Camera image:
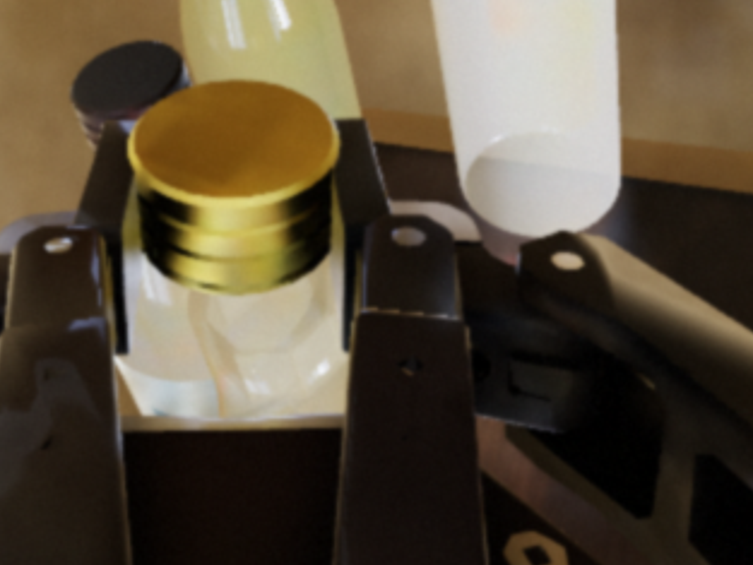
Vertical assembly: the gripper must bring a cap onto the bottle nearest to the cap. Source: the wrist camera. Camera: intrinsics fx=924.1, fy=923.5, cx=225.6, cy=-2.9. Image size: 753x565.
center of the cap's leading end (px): (237, 221)
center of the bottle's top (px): (265, 290)
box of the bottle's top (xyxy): [187, 228, 347, 363]
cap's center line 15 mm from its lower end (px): (233, 151)
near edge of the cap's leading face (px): (262, 293)
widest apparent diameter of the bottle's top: 164 px
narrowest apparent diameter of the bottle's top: 129 px
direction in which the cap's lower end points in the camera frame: [0.04, 0.89, 0.46]
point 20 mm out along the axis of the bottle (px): (241, 220)
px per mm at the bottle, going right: 5.1
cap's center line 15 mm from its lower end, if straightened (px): (214, 158)
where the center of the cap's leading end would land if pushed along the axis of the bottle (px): (274, 330)
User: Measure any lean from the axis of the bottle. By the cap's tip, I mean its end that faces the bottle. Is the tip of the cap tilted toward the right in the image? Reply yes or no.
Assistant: no
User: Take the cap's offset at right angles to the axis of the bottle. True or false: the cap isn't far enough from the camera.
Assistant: True
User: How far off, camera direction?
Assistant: 9.6 mm too close to the camera.
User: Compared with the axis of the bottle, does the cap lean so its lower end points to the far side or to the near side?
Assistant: near side
